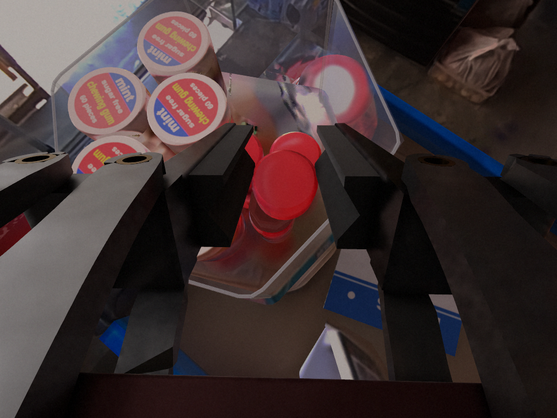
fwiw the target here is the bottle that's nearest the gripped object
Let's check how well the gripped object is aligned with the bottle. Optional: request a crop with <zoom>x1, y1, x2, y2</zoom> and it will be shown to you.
<zoom>190, 150, 320, 280</zoom>
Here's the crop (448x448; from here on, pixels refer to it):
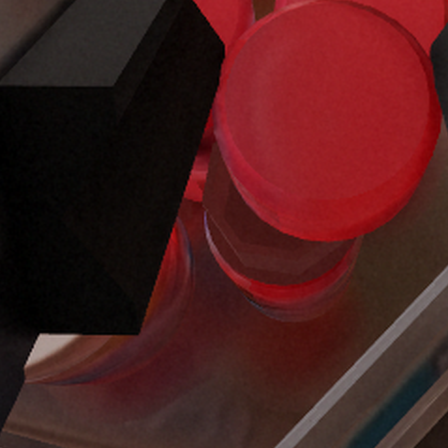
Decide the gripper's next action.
Move the gripped object 7.2 mm to the left and 4.3 mm toward the bottom of the picture. Then slide it straight on.
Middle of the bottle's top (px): [278, 184]
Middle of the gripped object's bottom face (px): [326, 141]
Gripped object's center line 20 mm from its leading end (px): [326, 97]
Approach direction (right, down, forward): [0.01, 0.20, 0.98]
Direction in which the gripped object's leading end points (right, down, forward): [0.02, 0.20, 0.98]
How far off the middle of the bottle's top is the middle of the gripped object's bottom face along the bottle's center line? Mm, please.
Unclear from nearly end-on: probably 2 to 17 mm. A look from the side would settle it.
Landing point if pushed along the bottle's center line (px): [325, 156]
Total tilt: 0°
